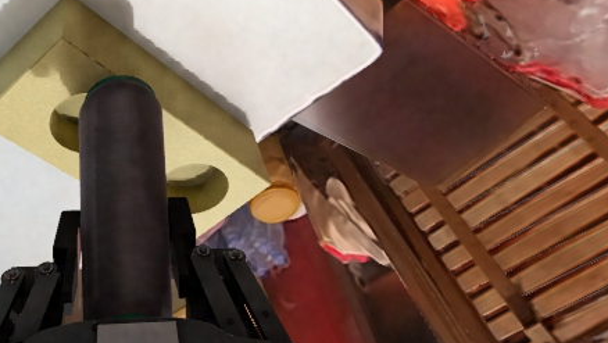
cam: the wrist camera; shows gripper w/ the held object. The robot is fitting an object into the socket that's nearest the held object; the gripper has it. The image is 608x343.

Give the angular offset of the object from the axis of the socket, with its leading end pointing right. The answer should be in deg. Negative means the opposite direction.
0
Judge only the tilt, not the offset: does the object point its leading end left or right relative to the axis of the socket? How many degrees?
0°
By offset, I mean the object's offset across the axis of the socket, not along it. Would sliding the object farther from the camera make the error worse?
No
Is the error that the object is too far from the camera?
No
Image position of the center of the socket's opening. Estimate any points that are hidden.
(90, 124)
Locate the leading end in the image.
(120, 104)
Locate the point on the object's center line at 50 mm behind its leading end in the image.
(123, 191)
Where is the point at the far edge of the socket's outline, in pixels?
(90, 153)
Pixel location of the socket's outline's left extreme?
(49, 125)
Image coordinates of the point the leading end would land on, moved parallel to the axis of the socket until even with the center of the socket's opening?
(120, 102)
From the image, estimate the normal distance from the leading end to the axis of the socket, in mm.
19.8 mm
